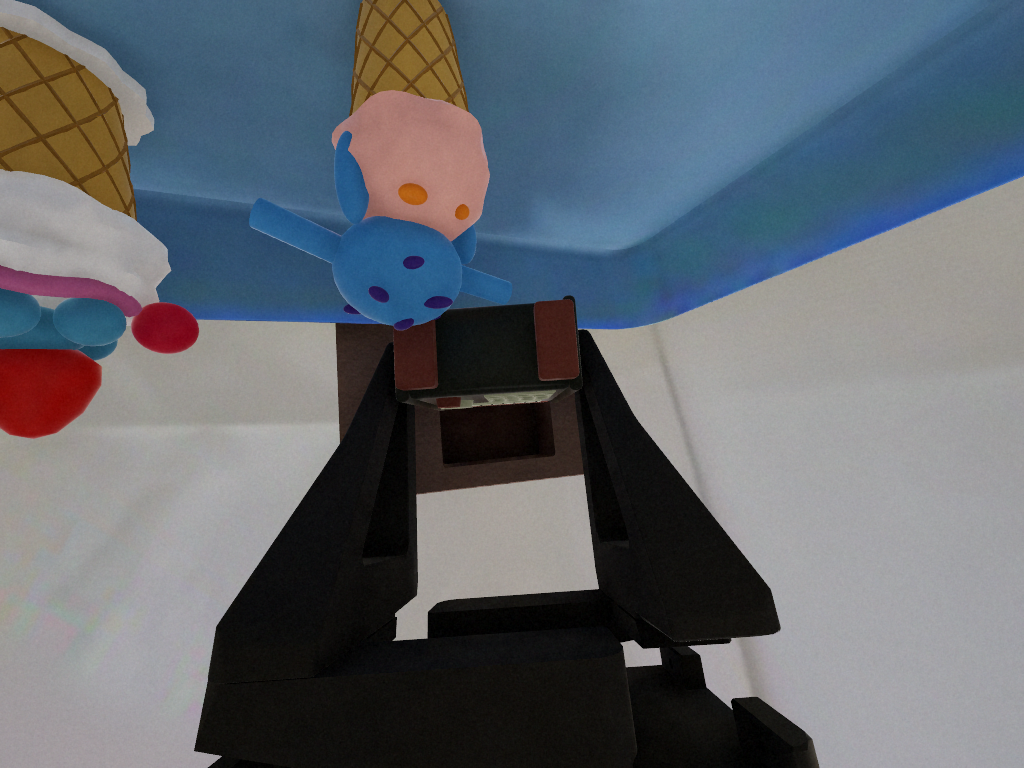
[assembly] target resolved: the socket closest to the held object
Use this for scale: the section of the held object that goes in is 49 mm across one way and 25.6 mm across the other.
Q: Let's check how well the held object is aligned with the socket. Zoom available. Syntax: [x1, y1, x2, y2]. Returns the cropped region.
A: [360, 260, 650, 550]
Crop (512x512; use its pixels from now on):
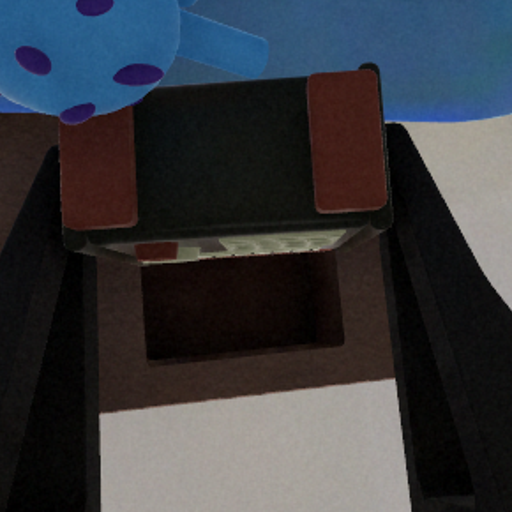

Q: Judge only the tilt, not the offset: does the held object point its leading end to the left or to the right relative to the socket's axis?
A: Right

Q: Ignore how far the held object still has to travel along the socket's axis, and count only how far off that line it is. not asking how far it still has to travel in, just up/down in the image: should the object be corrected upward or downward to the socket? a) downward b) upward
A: a

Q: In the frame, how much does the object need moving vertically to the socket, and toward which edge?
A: 21.5 mm, toward the bottom edge

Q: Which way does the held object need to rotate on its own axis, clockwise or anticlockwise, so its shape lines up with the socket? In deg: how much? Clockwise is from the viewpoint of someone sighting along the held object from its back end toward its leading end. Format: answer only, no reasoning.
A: Anticlockwise, 1°

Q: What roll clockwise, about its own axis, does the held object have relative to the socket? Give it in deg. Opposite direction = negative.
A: 1

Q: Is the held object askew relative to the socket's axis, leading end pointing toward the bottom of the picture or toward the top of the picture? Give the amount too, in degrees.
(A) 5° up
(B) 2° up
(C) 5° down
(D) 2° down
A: B
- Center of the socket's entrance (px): (244, 301)
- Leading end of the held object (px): (241, 205)
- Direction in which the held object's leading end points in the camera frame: [0.01, 0.11, 0.99]
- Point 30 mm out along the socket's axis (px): (263, 297)
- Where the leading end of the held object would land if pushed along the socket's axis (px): (230, 219)
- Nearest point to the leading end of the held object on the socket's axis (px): (257, 298)
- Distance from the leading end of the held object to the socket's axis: 21.8 mm
